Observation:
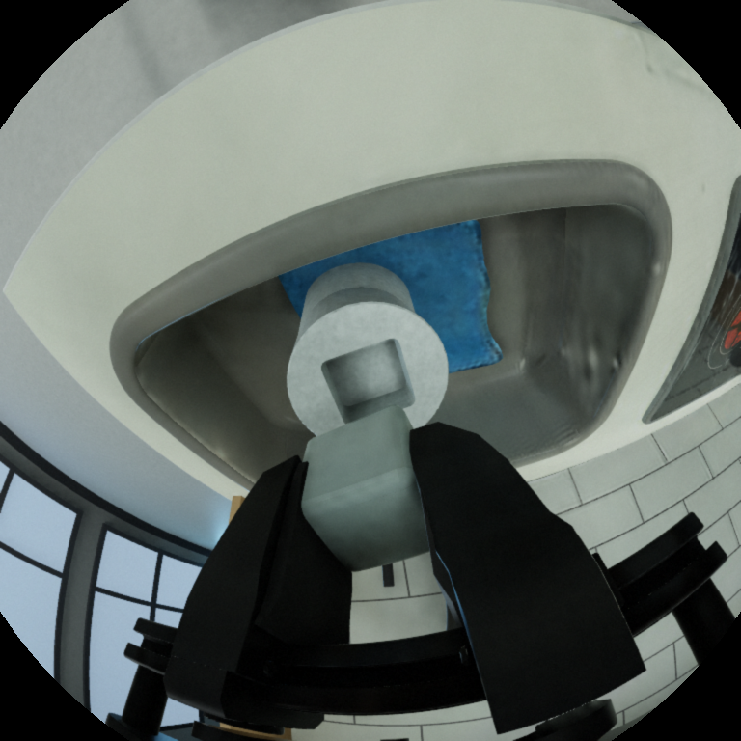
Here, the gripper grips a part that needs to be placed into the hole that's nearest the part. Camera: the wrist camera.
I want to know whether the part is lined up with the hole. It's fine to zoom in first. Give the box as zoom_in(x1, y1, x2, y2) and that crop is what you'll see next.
zoom_in(210, 290, 490, 570)
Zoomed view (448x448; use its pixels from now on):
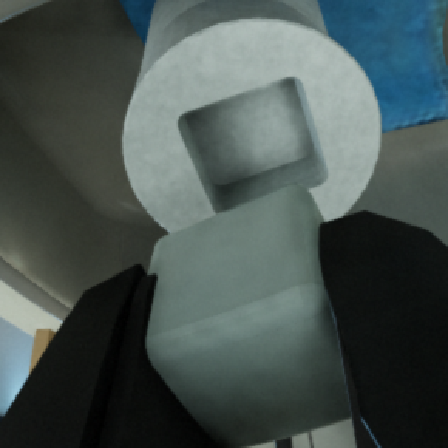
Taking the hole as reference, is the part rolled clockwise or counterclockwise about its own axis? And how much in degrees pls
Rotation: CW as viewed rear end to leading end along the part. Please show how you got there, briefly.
Across its leading end, its midline runs from (192, 291) to (333, 236)
Matched to the hole, that would run from (187, 282) to (337, 245)
So it's rolled about 9° counterclockwise
Answer: 9 degrees counterclockwise
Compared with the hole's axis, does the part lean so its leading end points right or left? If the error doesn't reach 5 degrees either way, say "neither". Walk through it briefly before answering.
Leading end at (260, 265)
20 mm back along its center line: (263, 366)
If it were straight, that would be at (282, 365)
The difference has a component of 18.4 px left
At about 8.16 px/mm, that's 18.4 / 8.16 = 2.3 mm
Its rear end leans asin(2.3 / 20) = 7° that way, so its leading end points right
Answer: right
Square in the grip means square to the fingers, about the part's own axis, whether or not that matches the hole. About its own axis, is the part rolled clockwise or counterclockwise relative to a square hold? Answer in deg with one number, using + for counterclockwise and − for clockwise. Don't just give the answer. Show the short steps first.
Across its leading end, its midline runs from (192, 291) to (333, 236)
Square in the fingers, that would run from (188, 284) to (337, 243)
So it's rolled about 8° counterclockwise
Answer: 8
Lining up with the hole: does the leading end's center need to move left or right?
right
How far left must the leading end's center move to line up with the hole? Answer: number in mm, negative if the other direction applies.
-4.2
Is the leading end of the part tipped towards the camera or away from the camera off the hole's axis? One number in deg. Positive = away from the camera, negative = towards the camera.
2
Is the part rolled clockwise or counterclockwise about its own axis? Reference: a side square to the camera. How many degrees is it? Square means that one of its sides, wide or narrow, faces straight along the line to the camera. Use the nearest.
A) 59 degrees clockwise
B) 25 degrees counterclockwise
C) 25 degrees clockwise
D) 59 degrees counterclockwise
B
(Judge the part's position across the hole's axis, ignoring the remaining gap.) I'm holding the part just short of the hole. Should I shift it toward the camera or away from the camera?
I should shift it toward the camera.
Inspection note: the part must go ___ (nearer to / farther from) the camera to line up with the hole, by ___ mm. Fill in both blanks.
Nearer to, 1.3 mm
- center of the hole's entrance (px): (256, 151)
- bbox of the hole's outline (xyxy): [173, 72, 330, 220]
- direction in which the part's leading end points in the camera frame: [-0.01, -0.39, 0.92]
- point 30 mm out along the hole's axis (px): (279, 232)
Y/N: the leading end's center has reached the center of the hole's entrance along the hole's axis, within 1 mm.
no
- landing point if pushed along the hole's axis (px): (238, 161)
